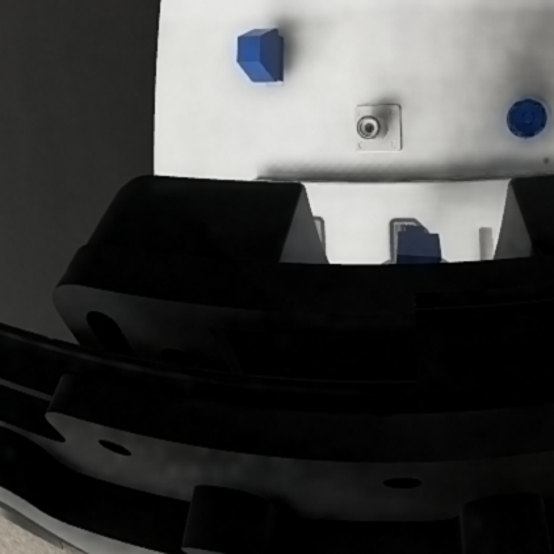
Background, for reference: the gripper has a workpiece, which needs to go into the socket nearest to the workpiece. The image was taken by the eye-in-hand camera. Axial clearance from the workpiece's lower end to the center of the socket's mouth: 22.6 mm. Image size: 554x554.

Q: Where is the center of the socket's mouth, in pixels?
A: [408, 249]

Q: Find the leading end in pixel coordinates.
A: [415, 248]

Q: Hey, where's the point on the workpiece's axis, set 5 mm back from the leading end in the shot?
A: [415, 255]

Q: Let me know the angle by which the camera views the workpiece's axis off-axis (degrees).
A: 26°

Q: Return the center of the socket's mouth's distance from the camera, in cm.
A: 20.6 cm

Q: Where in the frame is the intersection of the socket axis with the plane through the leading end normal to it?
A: [397, 262]

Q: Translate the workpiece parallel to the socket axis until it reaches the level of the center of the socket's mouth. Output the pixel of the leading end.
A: [425, 236]

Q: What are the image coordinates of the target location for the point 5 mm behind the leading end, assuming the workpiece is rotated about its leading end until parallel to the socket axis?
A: [413, 251]

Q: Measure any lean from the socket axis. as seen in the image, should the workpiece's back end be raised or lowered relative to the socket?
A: it should be raised.

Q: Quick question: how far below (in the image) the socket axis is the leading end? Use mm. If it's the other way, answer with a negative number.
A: -4.9

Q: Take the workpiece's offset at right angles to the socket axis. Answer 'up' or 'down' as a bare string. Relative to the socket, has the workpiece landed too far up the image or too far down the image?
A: up

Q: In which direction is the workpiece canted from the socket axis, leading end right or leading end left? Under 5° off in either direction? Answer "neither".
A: left

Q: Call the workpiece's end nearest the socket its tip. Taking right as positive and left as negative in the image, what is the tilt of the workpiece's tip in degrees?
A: -9°

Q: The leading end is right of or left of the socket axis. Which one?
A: right

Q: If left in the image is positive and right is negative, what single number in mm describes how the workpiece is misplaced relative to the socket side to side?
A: -5.9 mm
